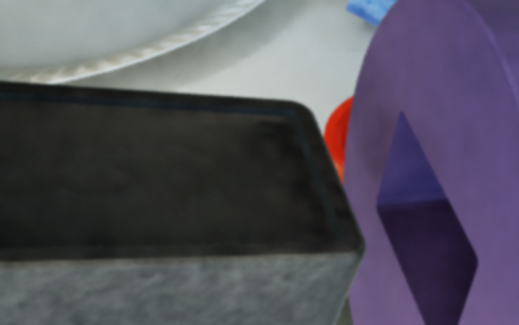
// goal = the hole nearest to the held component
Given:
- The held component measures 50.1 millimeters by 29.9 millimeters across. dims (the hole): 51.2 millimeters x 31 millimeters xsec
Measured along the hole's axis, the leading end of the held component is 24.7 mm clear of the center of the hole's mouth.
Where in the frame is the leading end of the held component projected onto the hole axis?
[314, 242]
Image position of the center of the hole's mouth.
[421, 230]
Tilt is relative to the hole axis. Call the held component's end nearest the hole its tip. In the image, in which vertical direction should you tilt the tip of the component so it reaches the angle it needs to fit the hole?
Up
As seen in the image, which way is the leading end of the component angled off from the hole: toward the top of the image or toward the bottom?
bottom
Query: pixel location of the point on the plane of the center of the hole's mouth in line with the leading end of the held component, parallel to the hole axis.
[426, 213]
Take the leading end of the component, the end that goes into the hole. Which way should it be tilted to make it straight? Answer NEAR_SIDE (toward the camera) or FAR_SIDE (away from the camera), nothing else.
NEAR_SIDE
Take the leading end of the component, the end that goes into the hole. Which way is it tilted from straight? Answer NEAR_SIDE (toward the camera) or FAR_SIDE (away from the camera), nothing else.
FAR_SIDE
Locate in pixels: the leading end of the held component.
[318, 224]
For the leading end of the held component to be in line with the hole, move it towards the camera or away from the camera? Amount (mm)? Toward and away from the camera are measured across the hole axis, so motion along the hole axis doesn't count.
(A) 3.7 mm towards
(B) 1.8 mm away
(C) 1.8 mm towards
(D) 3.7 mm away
D
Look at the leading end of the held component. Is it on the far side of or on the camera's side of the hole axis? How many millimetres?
Camera's side, 3.7 mm
